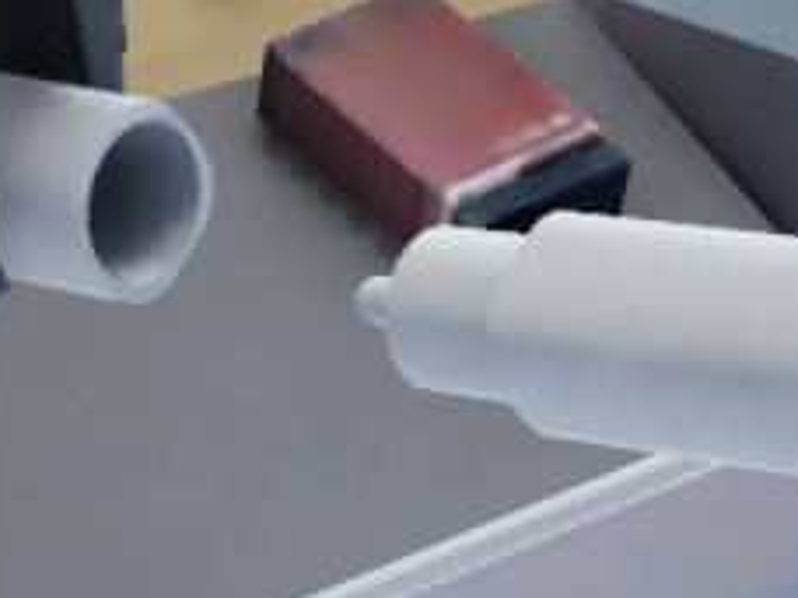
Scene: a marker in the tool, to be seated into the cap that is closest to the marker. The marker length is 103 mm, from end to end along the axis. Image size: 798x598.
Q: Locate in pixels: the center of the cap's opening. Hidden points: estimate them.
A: x=144, y=202

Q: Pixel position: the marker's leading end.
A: x=361, y=298

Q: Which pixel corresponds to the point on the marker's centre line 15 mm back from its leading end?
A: x=548, y=323

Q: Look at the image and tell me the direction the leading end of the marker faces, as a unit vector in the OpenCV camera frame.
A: [-0.73, -0.12, 0.67]

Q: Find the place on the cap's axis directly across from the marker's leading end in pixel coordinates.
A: x=376, y=249

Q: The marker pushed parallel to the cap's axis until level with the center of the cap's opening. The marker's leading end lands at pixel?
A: x=130, y=248

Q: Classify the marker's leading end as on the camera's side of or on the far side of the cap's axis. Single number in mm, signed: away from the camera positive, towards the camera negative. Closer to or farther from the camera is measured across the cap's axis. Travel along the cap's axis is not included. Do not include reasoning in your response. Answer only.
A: -0.5

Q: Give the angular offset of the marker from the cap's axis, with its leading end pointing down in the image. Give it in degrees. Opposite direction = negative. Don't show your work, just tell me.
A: 3.3

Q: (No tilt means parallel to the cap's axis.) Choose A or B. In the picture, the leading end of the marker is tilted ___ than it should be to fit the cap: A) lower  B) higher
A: A

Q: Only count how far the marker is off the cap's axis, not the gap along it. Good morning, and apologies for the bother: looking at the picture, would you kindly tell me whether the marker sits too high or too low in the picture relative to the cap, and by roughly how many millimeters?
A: Too low, by 3.2 mm
